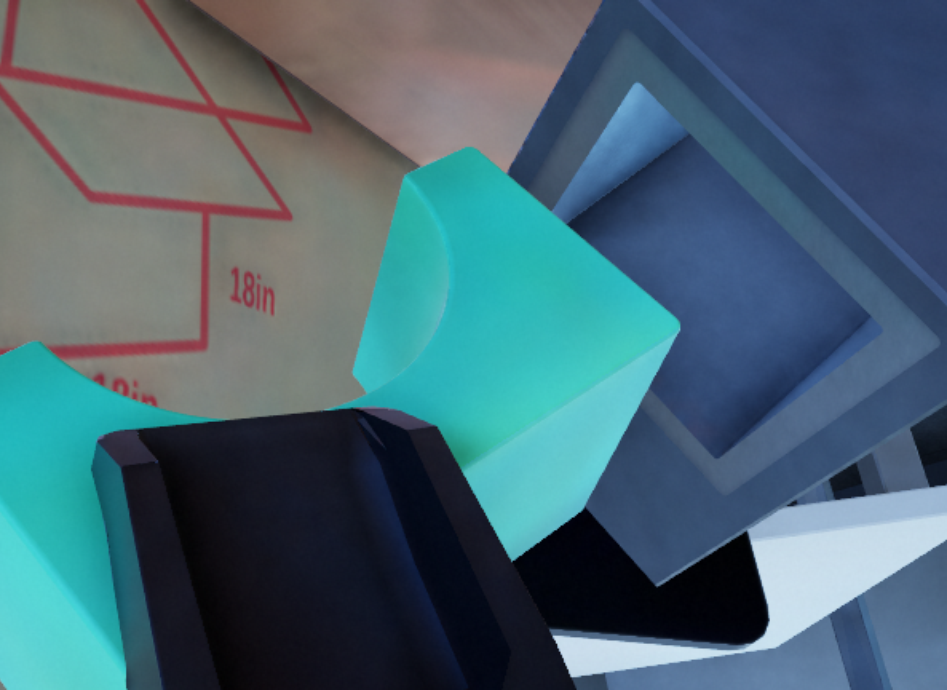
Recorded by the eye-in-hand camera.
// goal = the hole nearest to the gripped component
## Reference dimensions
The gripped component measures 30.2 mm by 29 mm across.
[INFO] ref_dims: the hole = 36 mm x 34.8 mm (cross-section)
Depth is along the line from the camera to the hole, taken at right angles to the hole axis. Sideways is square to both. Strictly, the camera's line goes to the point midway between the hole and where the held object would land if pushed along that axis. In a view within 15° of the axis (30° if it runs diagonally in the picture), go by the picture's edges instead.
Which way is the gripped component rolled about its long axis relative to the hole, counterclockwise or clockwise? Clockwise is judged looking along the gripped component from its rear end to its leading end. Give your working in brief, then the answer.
Across its leading end, its midline runs from (439, 248) to (632, 424)
Matched to the hole, that would run from (448, 229) to (619, 441)
So it's rolled about 13° counterclockwise
Answer: Counterclockwise
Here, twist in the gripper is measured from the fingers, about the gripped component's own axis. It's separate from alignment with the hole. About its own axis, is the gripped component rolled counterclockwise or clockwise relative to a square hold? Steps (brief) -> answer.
Across its leading end, its midline runs from (439, 248) to (632, 424)
Square in the fingers, that would run from (444, 235) to (625, 435)
So it's rolled about 8° counterclockwise
Answer: Counterclockwise
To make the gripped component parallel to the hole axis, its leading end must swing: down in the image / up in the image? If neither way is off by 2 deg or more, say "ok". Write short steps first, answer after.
Leading end at (531, 332)
50 mm back along its center line: (127, 569)
If it were straight, that would be at (145, 631)
The difference has a component of 55.7 px up in the image
At about 11.72 px/mm, that's 55.7 / 11.72 = 4.8 mm
Its rear end leans asin(4.8 / 50) = 6° that way, so its leading end points down in the image
Answer: Up
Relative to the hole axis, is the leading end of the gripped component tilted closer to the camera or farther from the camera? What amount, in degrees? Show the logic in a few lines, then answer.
If it were straight, the gripped component would be seen about 58° from end-on
It's seen about 51° from end-on
Its rear end leans 58 - 51 = 7° closer to the camera, so its leading end points farther from the camera
Answer: Farther, 7 deg
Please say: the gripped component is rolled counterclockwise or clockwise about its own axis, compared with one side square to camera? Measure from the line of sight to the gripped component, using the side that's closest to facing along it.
Counterclockwise
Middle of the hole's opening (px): (680, 287)
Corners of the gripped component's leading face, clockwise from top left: (472, 141), (687, 323), (586, 508), (411, 339)
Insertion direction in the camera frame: [0.73, -0.53, 0.44]
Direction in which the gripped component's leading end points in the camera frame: [0.73, -0.40, 0.55]
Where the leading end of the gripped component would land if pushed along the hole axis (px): (646, 243)
